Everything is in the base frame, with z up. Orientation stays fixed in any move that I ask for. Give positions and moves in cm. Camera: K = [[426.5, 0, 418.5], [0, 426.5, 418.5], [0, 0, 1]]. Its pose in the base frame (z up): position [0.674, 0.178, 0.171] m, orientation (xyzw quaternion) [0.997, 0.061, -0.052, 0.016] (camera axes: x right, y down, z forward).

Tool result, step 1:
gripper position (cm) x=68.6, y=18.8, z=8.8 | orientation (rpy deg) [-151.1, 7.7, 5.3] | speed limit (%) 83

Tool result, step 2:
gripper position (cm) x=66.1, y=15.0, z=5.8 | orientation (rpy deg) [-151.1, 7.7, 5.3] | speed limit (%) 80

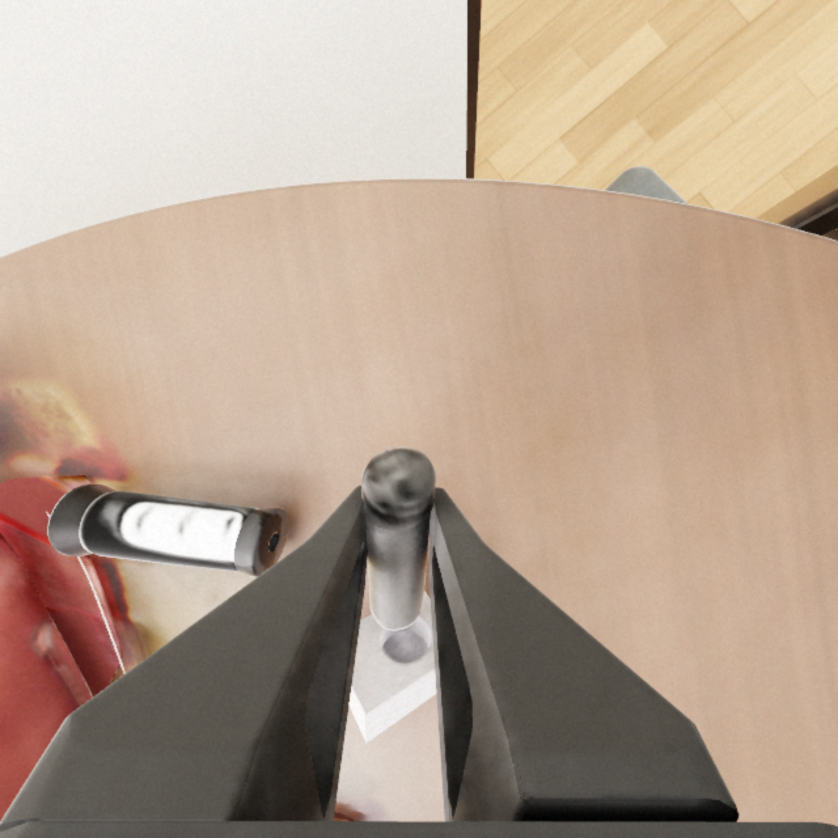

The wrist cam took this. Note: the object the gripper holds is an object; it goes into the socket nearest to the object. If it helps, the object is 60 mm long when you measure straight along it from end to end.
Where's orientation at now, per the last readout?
[-151.1, 7.7, 5.3]

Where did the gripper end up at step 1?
x=68.6, y=18.8, z=8.8

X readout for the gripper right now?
66.1 cm

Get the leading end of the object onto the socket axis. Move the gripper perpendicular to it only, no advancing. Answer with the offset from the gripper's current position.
x=0.3, y=0.1, z=-0.2
